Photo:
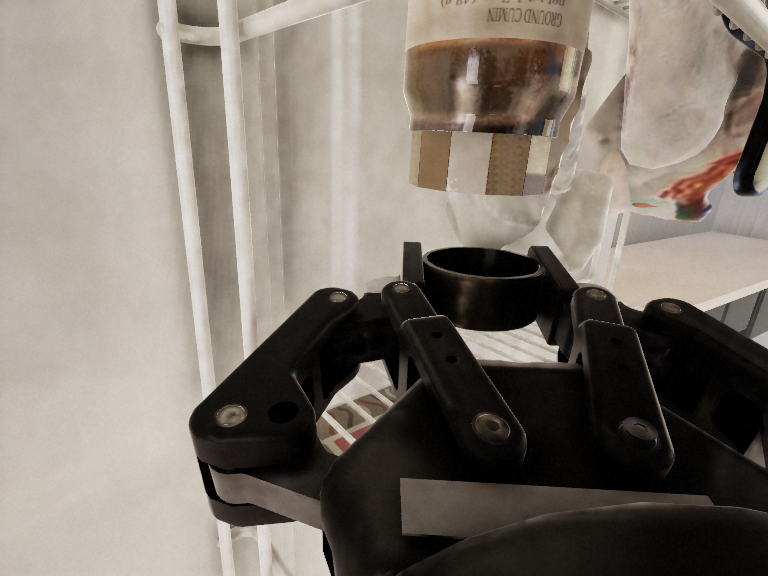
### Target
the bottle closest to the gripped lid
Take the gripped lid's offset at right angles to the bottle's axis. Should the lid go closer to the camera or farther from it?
Closer
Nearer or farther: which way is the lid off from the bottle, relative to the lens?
Farther
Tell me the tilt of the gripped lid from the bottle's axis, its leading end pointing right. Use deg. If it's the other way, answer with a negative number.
-1
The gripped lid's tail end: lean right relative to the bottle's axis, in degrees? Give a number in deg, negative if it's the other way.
1
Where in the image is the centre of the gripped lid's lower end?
x=481, y=260
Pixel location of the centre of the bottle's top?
x=474, y=187
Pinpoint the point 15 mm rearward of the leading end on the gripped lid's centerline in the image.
x=477, y=298
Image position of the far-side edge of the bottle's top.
x=476, y=182
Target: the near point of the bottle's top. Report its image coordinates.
x=472, y=194
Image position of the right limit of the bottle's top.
x=543, y=192
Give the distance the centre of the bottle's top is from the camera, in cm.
12.9 cm
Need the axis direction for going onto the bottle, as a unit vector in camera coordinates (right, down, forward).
[0.05, -0.94, -0.33]
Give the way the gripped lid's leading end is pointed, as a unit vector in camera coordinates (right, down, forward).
[0.03, -0.94, -0.33]
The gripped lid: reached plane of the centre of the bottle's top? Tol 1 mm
No
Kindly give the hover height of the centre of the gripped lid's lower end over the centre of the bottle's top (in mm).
27.6 mm
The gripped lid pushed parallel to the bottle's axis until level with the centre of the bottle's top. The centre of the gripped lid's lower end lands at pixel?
x=492, y=182
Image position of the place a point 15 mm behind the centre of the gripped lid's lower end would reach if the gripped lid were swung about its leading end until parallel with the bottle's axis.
x=477, y=298
